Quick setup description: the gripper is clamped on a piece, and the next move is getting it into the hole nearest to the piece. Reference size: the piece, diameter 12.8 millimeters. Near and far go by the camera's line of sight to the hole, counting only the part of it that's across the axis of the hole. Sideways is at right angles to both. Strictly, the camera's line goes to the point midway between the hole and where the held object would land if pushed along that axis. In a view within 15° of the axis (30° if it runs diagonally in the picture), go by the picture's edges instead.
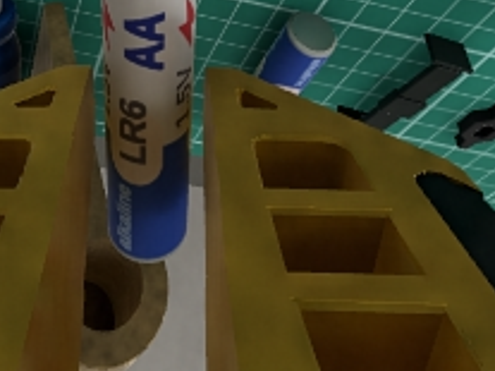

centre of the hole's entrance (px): [104, 282]
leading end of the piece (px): [147, 228]
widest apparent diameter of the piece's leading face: 79 px
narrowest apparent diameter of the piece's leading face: 74 px
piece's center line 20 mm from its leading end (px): [148, 132]
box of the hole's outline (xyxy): [65, 237, 142, 331]
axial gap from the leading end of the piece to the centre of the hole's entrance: 30.6 mm
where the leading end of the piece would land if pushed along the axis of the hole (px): [113, 282]
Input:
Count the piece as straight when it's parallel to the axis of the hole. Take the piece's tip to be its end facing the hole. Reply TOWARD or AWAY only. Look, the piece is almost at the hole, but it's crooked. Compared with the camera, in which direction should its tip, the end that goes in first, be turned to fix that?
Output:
AWAY
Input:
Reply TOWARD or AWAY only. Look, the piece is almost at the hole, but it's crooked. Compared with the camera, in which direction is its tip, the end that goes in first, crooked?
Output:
TOWARD
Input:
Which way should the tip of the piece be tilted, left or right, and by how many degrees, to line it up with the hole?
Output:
Left, 21 degrees
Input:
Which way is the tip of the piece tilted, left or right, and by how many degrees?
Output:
Right, 21 degrees
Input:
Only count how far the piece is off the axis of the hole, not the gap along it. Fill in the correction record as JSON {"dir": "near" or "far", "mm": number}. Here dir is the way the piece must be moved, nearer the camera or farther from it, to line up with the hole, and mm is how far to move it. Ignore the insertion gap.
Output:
{"dir": "near", "mm": 1.0}
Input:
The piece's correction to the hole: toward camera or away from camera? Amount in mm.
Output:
Toward camera, 1.0 mm.
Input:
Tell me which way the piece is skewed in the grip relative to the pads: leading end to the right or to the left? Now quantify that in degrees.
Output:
0°
